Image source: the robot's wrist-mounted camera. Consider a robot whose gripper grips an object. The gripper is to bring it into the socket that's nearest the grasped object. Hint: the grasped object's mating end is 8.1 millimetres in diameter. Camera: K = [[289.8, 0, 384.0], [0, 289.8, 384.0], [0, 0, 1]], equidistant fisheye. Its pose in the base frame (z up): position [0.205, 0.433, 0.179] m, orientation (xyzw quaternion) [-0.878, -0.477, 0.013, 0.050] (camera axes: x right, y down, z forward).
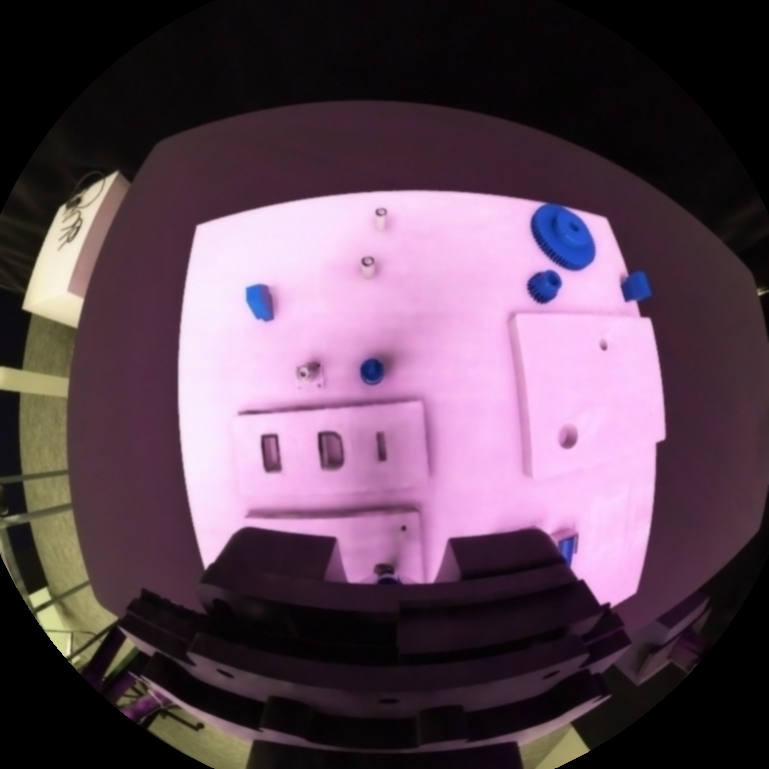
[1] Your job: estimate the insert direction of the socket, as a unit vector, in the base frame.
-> [0.00, 0.00, -1.00]
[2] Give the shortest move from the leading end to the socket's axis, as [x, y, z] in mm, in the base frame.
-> [-1.2, -1.5, 0.0]
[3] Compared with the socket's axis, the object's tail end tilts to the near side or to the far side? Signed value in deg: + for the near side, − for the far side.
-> 17
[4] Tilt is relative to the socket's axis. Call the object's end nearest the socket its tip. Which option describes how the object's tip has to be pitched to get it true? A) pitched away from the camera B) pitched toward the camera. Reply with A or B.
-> B
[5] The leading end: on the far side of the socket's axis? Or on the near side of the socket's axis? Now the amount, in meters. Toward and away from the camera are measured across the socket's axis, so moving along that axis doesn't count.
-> 0.0003 m to the far side
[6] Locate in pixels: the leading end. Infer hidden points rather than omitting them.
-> (387, 575)
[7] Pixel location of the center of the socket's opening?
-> (384, 571)
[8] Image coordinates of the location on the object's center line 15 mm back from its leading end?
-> (387, 581)
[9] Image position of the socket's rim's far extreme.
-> (384, 577)
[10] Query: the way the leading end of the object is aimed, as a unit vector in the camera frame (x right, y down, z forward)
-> [0.01, 0.39, 0.92]
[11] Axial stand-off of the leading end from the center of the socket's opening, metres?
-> 0.0042 m
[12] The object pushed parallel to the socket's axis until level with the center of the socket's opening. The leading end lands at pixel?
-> (387, 571)
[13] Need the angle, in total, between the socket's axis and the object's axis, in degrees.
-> 17
